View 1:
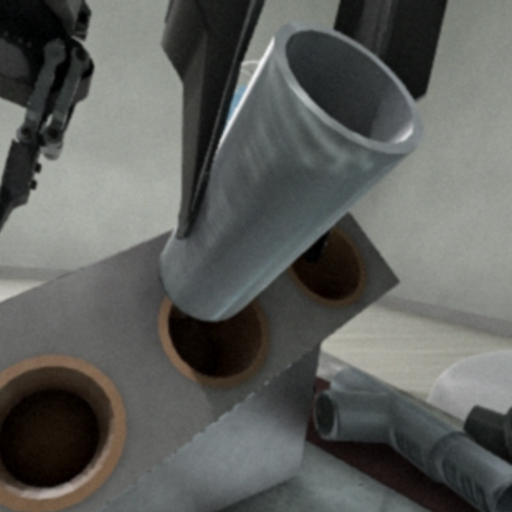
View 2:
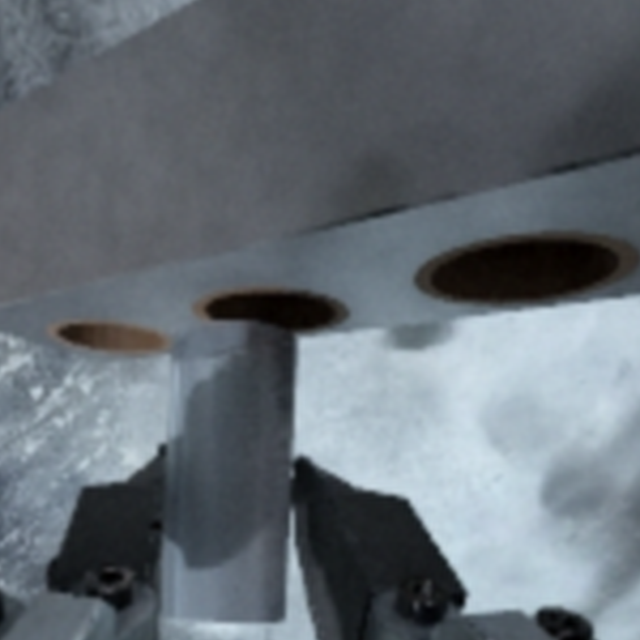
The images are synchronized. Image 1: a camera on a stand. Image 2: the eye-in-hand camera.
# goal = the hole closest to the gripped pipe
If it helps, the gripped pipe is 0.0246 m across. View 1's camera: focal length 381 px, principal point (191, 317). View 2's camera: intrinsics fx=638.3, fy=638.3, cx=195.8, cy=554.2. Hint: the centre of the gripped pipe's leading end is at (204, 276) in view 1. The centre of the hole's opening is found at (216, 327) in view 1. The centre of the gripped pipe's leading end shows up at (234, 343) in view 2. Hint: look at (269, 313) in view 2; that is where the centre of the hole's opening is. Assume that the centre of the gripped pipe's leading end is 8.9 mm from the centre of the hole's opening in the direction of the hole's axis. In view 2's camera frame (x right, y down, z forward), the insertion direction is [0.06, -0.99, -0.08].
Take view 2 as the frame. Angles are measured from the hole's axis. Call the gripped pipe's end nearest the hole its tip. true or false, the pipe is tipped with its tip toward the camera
false

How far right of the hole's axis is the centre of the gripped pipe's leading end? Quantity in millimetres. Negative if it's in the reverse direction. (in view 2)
-7

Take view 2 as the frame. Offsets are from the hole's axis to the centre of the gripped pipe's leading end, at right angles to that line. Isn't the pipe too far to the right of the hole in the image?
No

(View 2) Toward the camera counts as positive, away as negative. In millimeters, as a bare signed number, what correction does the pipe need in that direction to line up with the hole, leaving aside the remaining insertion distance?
-10
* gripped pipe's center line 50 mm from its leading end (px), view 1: (336, 104)
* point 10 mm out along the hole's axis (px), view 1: (232, 315)
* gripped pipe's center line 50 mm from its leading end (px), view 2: (223, 599)
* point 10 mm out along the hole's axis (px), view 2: (266, 362)
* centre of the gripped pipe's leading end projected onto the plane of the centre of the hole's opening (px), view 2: (237, 296)
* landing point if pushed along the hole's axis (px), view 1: (193, 290)
